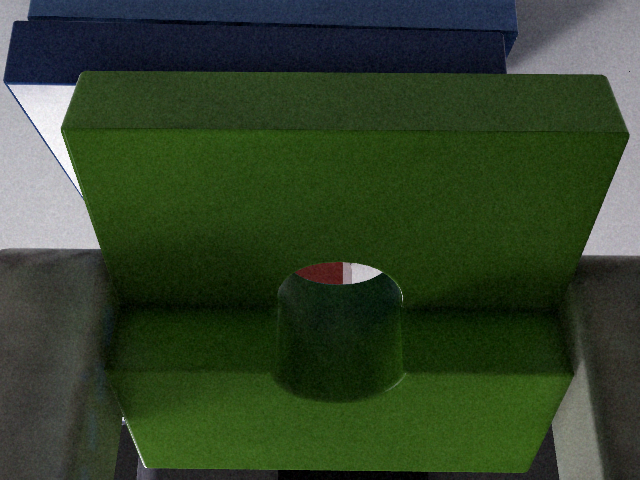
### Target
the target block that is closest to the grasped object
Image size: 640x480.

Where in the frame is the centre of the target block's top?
x=266, y=190

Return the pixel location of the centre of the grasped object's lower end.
x=338, y=246

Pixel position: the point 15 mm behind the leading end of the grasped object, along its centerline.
x=338, y=335

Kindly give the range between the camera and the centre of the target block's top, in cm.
13.5 cm

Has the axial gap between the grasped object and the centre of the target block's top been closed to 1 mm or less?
No

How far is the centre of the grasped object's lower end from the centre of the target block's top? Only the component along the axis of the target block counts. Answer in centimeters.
1.9 cm

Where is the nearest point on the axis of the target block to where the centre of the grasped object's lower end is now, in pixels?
x=263, y=290

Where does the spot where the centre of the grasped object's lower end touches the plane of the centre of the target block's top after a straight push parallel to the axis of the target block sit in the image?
x=338, y=130

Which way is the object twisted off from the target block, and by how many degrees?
Counterclockwise, 2°

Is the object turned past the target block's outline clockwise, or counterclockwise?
counterclockwise

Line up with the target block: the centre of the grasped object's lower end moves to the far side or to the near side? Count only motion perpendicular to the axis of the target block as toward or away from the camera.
Far side

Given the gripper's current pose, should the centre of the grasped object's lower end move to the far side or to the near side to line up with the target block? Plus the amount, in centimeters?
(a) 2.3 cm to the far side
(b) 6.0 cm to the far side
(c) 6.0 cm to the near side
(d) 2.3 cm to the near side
a

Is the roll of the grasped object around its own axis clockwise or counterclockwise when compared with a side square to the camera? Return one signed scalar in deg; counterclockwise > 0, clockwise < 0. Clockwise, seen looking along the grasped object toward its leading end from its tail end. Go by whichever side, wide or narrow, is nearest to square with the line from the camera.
-1

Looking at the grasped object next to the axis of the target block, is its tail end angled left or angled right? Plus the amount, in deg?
Left, 1°

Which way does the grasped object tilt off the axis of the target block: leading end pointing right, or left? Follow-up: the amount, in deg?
Right, 1°

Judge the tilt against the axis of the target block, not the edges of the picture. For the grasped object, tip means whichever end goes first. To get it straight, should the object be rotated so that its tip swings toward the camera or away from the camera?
Toward the camera

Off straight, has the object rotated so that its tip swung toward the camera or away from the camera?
Away from the camera
